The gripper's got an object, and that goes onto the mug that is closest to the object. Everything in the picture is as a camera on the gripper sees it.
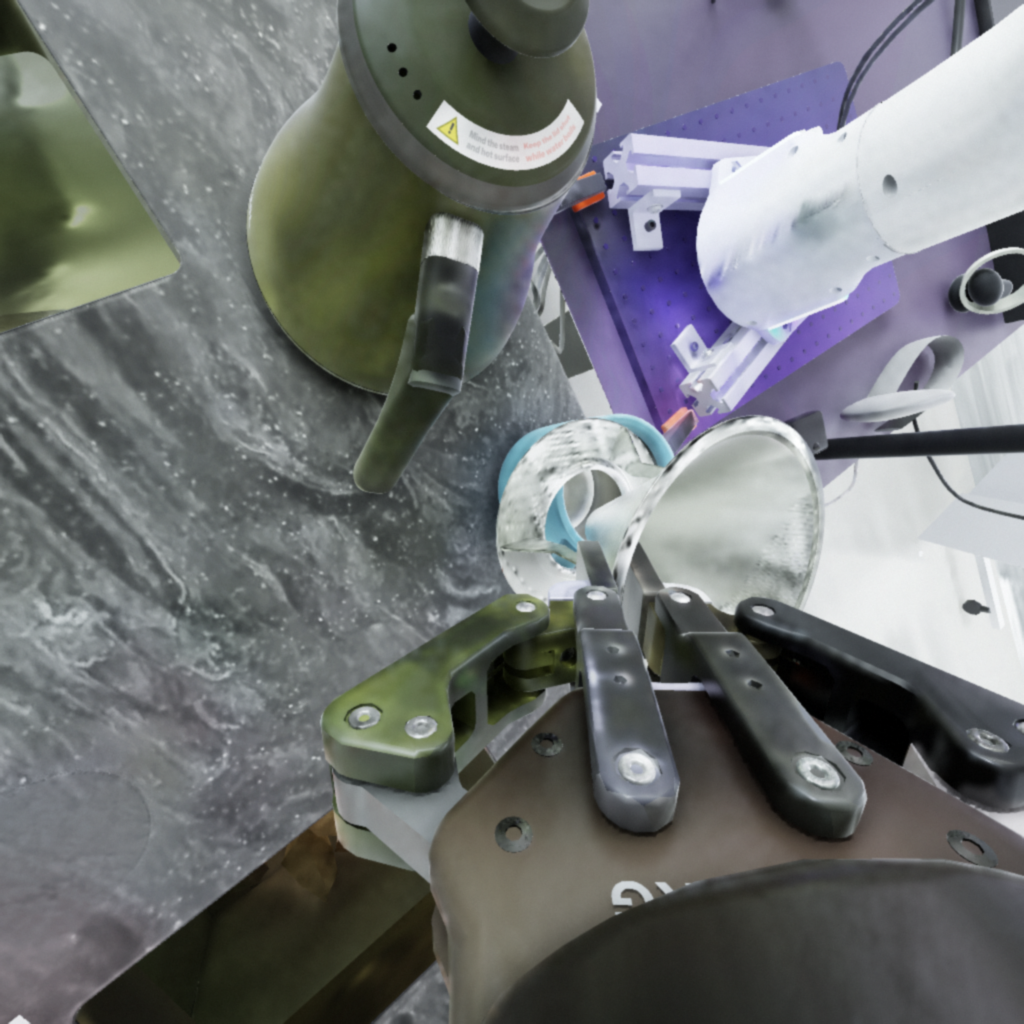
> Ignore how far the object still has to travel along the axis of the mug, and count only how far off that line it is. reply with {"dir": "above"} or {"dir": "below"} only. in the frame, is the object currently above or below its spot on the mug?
{"dir": "below"}
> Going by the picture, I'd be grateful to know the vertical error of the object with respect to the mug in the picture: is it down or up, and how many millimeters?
Down, 16.6 mm
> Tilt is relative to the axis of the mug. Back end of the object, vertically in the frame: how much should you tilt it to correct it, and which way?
11°, up
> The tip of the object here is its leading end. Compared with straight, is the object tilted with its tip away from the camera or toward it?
It's tilted with its tip toward the camera.
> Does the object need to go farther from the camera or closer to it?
Farther from the camera, by 34.3 mm.
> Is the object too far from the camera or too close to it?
Too close to the camera, by 34.3 mm.
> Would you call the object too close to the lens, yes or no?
Yes
